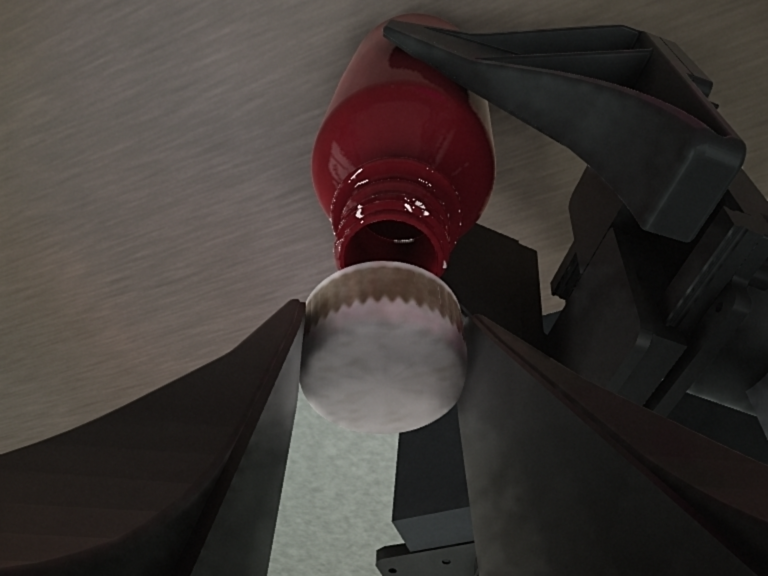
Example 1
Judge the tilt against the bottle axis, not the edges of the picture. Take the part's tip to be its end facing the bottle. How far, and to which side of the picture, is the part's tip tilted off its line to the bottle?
7° to the left
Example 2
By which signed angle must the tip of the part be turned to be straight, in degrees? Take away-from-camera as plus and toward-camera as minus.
+4°
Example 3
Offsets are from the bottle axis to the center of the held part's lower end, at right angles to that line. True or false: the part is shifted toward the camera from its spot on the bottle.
True
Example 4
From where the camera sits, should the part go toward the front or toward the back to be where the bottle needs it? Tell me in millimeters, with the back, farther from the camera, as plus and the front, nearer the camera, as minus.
+4.1 mm
